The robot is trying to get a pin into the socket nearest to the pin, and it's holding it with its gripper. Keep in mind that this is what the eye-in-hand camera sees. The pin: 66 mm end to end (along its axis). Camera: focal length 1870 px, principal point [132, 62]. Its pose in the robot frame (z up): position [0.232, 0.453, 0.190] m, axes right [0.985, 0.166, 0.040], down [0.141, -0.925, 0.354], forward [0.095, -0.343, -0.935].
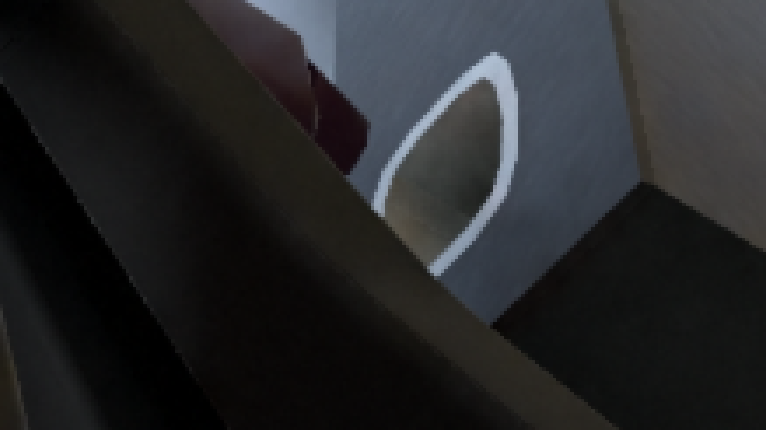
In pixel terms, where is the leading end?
[334, 152]
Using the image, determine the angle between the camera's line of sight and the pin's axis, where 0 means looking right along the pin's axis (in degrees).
57 degrees
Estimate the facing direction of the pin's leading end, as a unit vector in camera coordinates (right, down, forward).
[0.77, 0.46, 0.44]
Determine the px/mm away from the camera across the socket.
6.7
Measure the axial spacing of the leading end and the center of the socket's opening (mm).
7 mm
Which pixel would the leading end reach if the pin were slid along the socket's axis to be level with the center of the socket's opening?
[440, 214]
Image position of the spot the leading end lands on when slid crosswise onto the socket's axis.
[336, 122]
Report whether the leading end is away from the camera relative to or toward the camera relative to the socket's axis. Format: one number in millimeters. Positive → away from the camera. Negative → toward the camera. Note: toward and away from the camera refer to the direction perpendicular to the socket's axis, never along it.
-2
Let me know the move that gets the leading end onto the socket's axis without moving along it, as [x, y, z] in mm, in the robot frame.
[0.3, 0.8, -2.7]
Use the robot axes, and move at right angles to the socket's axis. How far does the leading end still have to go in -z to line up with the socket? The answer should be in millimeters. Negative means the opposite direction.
+3
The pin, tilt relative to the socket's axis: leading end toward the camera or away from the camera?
Away
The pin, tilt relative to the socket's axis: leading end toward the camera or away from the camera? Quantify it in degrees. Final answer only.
Away, 13 degrees
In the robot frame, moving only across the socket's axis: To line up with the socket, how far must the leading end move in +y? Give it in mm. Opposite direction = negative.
+1
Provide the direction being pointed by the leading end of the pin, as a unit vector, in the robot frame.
[0.87, -0.45, -0.22]
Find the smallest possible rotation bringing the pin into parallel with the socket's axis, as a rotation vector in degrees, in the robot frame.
[-5, -12, 4]
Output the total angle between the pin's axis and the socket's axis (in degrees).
14 degrees
